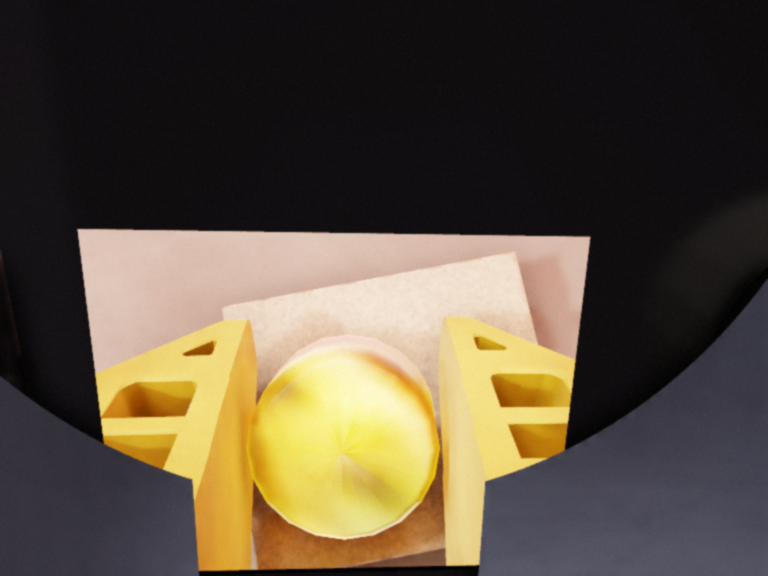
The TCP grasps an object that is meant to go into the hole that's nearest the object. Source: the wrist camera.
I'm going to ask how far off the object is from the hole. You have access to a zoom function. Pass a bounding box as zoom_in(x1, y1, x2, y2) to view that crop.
zoom_in(260, 266, 570, 576)
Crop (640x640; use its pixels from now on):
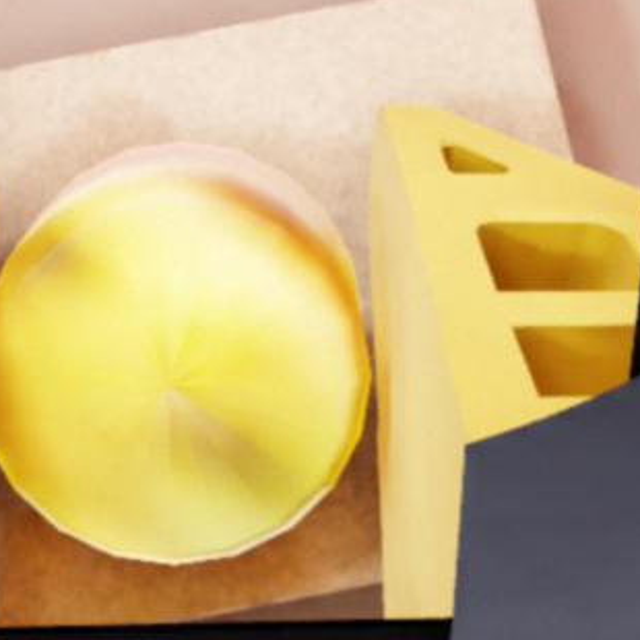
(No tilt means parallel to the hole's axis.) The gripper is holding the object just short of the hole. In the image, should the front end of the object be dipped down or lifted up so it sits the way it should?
down
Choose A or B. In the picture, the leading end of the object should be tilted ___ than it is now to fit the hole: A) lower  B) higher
A
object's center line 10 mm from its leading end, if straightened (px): (174, 309)
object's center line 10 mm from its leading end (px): (175, 353)
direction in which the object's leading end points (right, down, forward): [0.02, -0.13, 0.99]
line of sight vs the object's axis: 19 degrees
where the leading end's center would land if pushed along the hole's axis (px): (191, 314)
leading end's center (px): (184, 312)
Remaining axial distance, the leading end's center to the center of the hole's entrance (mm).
Unclear when looking along the axis: roughly 0 to 10 mm. A side view would settle it.
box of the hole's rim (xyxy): [23, 145, 361, 491]
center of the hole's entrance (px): (191, 313)
